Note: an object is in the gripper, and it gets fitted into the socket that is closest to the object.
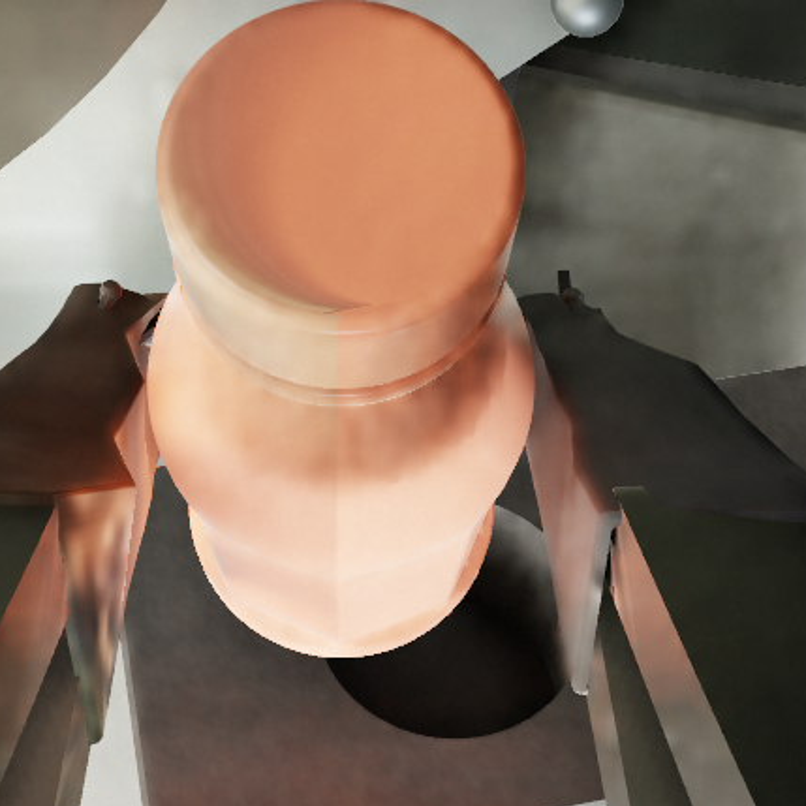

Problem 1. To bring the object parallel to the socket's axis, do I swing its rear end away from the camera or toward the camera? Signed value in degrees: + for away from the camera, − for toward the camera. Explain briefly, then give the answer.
If it were straight, the object would be seen about 31° from end-on
It's seen about 14° from end-on
Its rear end leans 31 - 14 = 17° toward the camera, so its leading end points away from the camera
So: +17

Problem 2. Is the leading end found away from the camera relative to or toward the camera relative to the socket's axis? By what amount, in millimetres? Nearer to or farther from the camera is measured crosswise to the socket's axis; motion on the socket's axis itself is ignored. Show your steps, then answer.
Leading end at (342, 512), socket at (450, 611)
Gap along the axis ≈ 22.9 mm
Pushed straight in, it lands at (340, 619)
Its miss has a component of 16.5 px toward the camera
Scale that way ≈ 8.09 px/mm
Offset = 16.5 / 8.09 = 2.0 mm
So: 2.0 mm toward

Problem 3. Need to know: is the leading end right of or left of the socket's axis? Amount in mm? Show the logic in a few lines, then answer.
Leading end at (342, 512), socket at (450, 611)
Gap along the axis ≈ 22.9 mm
Pushed straight in, it lands at (340, 619)
Its miss has a component of 108.9 px left
Scale that way ≈ 9.06 px/mm
Offset = 108.9 / 9.06 = 12.0 mm
So: 12.0 mm left

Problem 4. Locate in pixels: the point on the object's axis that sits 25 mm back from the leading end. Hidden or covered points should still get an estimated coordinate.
(341, 439)

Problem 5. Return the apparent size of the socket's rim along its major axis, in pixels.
270

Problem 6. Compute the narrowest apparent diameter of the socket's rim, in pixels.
240

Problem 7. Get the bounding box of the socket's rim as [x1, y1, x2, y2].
[315, 496, 585, 738]

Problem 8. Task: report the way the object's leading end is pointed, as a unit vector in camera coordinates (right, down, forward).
[-0.04, 0.28, 0.96]

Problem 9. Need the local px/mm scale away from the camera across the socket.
8.0

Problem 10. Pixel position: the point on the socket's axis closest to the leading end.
(465, 504)

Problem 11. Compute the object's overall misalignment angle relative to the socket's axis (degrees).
17
